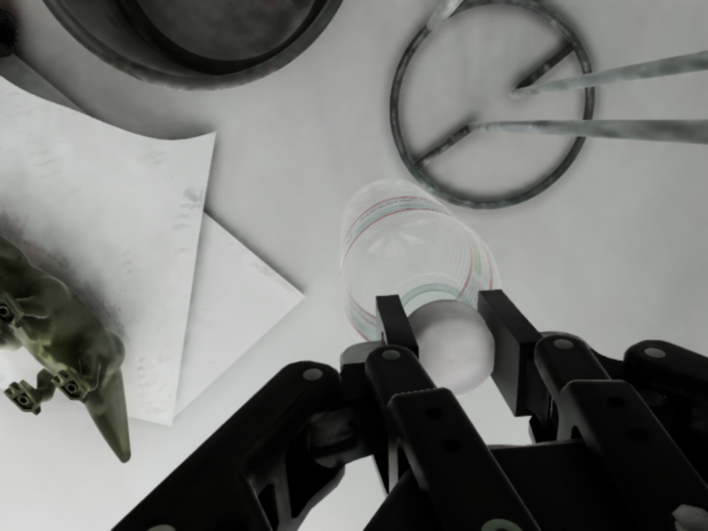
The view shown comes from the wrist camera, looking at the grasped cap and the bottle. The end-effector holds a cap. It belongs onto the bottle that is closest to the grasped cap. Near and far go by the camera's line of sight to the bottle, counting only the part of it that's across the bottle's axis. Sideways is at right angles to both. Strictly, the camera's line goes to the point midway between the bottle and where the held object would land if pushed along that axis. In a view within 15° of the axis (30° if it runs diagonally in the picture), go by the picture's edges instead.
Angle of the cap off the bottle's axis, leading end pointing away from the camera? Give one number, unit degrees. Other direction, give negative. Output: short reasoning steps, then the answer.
Leading end at (442, 341)
10 mm back along its center line: (450, 357)
If it were straight, that would be at (449, 355)
The difference has a component of 2.9 px further from the camera
At about 3.21 px/mm, that's 2.9 / 3.21 = 0.9 mm
Its back end leans asin(0.9 / 10) = 5° that way, so its leading end points nearer to the camera
Final answer: -5
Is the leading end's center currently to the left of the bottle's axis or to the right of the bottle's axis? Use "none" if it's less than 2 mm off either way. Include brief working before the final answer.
Leading end at (442, 341), bottle at (434, 325)
Gap along the axis ≈ 12.9 mm
Pushed straight on, it lands at (435, 325)
Its miss has a component of 1.6 px to the right
Scale that way ≈ 3.09 px/mm
Offset = 1.6 / 3.09 = 0.5 mm
Final answer: none
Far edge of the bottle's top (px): (450, 362)
